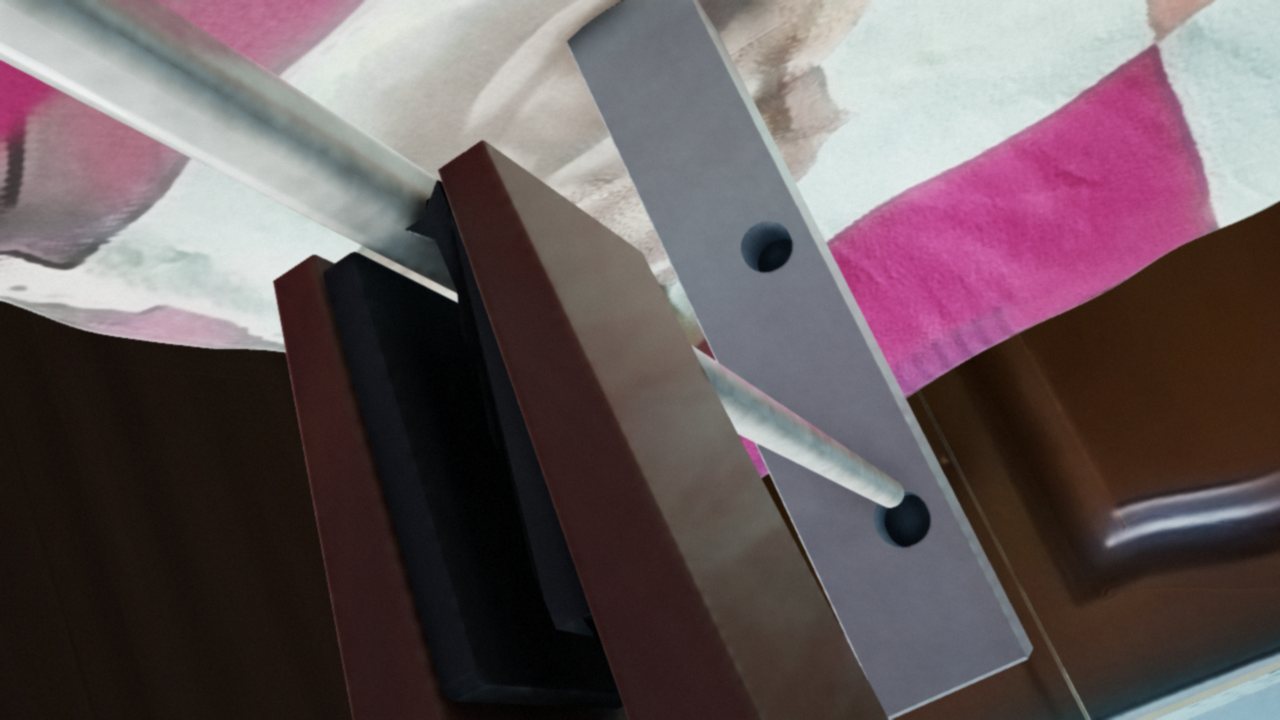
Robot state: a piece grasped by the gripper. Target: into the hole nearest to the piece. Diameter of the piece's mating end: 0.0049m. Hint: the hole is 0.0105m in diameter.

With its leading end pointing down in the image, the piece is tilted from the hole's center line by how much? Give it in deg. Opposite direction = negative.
7

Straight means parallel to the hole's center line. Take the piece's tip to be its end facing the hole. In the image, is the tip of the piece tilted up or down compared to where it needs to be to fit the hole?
down

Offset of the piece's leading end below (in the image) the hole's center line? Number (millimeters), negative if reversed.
-3

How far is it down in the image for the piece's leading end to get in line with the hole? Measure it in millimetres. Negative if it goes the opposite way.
3

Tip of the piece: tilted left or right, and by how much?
Right by 9°

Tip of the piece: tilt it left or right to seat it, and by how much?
Left by 9°

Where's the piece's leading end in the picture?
(892, 494)

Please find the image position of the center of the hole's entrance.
(901, 519)

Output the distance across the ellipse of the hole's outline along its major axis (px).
57

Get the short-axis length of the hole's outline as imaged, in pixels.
55

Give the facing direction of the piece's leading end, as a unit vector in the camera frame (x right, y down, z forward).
[0.45, 0.25, 0.85]

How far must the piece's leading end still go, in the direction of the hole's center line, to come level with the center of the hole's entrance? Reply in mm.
Can't tell exactly from nearly end-on: roughly 12 to 38 mm. A look from the side would settle it.

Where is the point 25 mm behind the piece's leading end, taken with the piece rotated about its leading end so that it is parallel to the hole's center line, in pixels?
(870, 486)

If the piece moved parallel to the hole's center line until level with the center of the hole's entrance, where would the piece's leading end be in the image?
(913, 503)
